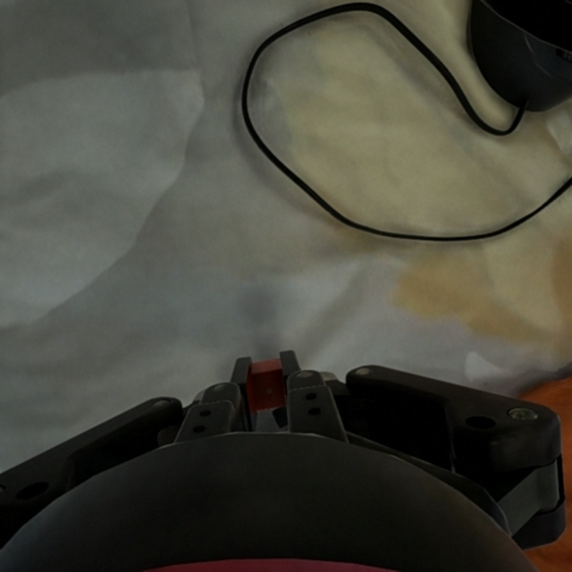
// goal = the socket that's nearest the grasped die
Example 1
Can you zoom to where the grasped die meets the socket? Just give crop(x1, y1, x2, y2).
crop(200, 340, 330, 470)
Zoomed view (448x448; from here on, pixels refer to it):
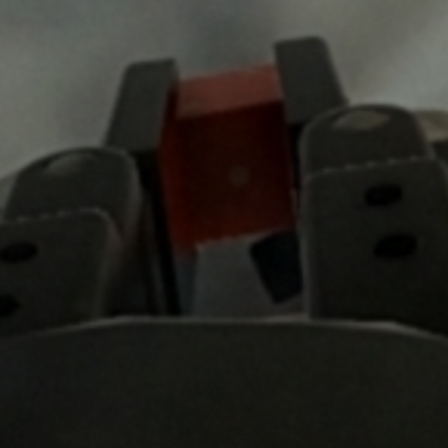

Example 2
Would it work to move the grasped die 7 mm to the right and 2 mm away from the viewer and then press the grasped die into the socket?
No. Swing the grasped die's back end 15° to the left, pivoting on its leading end. Roll it 5° anticlockwise, as seen from its back end. Then make that move, and push it straight in.

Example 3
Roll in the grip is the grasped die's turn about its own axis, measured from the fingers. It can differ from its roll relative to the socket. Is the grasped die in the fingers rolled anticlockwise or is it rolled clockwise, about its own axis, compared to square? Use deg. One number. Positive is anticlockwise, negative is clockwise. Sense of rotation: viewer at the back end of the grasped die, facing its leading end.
5

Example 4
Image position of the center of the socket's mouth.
(321, 243)

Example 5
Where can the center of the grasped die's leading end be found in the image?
(243, 213)

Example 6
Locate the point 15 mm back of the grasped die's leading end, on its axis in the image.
(224, 98)

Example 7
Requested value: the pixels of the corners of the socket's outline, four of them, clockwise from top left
(245, 246), (365, 185), (404, 239), (273, 308)

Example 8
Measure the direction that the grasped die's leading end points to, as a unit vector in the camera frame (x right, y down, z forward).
[0.15, 0.98, 0.14]

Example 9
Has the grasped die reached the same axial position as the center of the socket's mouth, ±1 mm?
No

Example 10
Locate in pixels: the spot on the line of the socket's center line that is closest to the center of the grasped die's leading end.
(293, 181)

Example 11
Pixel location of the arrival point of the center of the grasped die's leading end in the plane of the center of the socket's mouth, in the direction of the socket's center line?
(272, 275)
